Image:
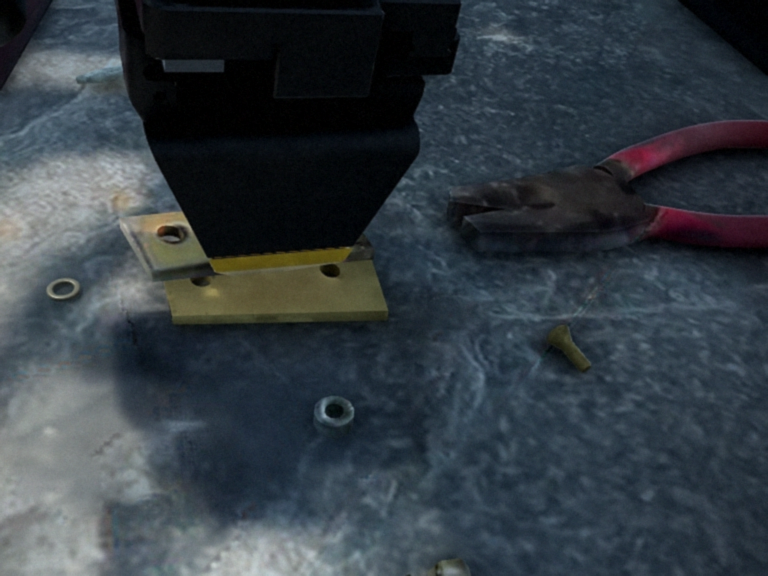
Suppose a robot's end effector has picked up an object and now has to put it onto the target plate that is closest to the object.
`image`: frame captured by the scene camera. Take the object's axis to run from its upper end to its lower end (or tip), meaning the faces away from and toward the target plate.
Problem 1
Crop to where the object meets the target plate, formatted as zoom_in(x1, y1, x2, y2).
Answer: zoom_in(0, 10, 450, 460)
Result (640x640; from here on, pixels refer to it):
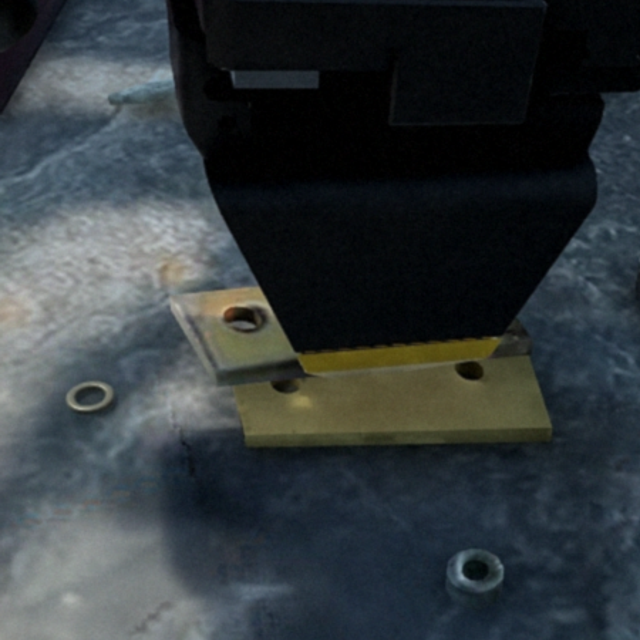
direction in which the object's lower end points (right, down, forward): [-0.11, 0.75, 0.65]
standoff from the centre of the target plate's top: 16 mm

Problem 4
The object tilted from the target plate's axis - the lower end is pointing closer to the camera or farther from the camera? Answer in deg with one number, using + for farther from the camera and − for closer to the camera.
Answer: 0
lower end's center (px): [352, 331]
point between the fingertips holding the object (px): [343, 325]
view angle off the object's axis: 52 deg
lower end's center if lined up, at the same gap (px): [387, 331]
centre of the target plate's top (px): [387, 388]
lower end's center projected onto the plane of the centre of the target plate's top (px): [353, 389]

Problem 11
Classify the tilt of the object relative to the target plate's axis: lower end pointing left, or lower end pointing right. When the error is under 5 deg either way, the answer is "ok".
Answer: ok
